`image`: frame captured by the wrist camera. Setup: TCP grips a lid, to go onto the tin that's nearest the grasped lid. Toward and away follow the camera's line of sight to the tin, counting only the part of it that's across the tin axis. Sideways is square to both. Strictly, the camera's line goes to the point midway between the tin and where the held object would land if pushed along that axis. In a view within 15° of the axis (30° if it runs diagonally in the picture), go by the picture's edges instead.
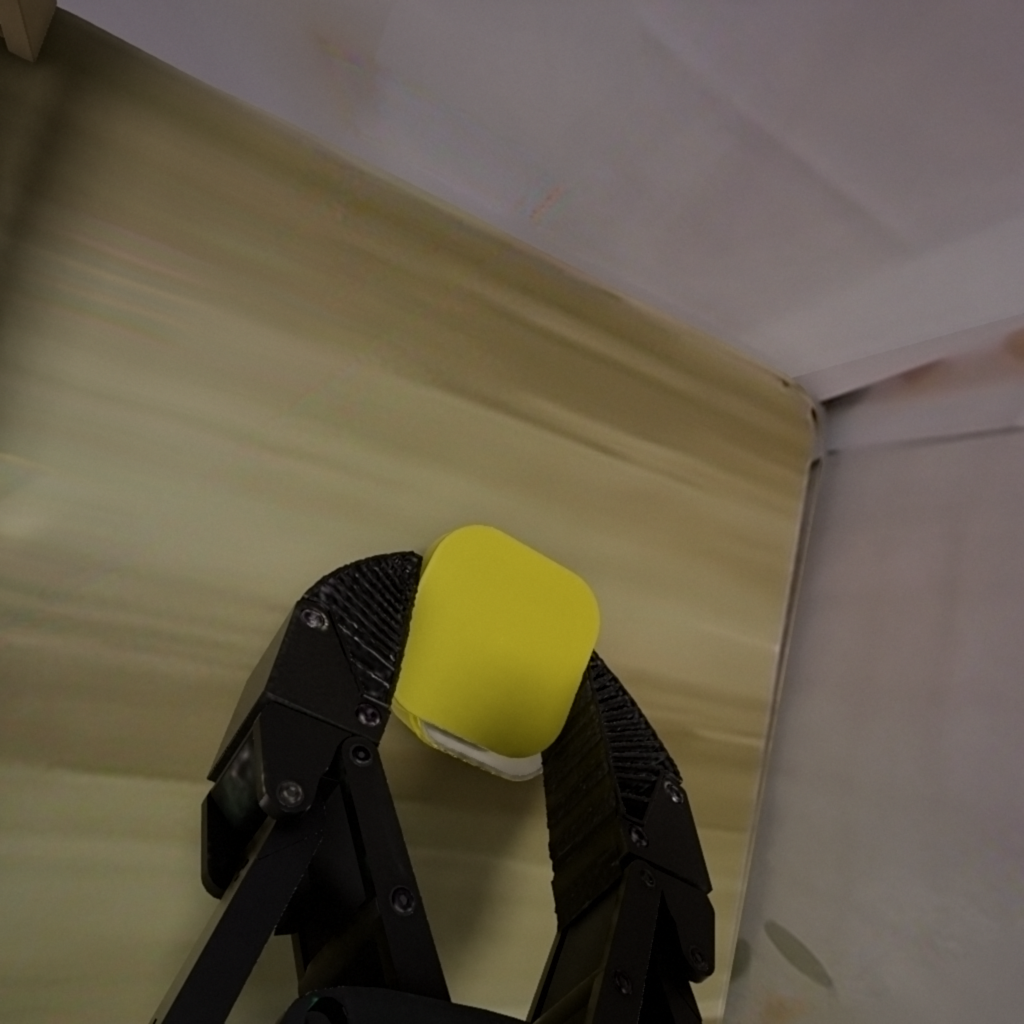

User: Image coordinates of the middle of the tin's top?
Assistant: (510, 685)
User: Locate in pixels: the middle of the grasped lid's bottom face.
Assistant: (486, 639)
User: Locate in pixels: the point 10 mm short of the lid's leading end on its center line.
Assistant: (499, 639)
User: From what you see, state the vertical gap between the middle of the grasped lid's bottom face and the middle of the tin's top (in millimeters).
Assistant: 16
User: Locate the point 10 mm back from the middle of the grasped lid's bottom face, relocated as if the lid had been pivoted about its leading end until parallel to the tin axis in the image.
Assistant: (501, 644)
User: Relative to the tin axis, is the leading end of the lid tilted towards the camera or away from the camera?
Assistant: away
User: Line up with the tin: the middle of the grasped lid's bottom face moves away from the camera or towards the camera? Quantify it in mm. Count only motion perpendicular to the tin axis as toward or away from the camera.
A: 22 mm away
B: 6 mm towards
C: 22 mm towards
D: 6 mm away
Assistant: A
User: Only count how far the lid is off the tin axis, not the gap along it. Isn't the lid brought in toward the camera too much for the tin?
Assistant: Yes
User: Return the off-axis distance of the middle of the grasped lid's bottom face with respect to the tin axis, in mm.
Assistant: 24
